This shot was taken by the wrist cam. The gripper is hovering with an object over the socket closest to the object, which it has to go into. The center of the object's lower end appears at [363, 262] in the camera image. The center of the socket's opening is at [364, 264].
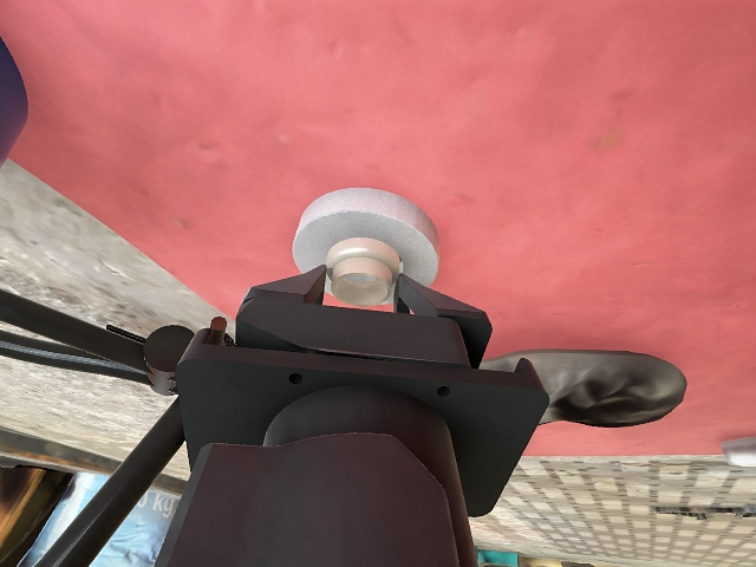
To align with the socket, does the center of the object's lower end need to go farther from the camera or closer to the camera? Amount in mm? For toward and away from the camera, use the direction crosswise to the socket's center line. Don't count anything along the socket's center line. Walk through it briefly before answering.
Leading end at [363, 262], socket at [364, 264]
Gap along the axis ≈ 8.7 mm
Pushed straight in, it lands at [365, 249]
Its miss has a component of 15.2 px closer to the camera
Scale that way ≈ 1.17 px/mm
Offset = 15.2 / 1.17 = 13.0 mm
=> 13.0 mm farther
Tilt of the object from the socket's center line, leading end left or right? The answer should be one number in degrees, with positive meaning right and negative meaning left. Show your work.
Leading end at [363, 262]
10 mm back along its center line: [362, 277]
If it were straight, that would be at [360, 277]
The difference has a component of 1.5 px right
At about 1.98 px/mm, that's 1.5 / 1.98 = 0.8 mm
Its back end leans asin(0.8 / 10) = 5° that way, so its leading end points left
=> -5
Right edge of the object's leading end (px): [399, 266]
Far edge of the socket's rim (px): [360, 286]
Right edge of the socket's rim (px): [402, 271]
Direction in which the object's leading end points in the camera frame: [0.04, -0.82, 0.58]
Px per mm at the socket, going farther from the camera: 1.1
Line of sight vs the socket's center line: 52 degrees
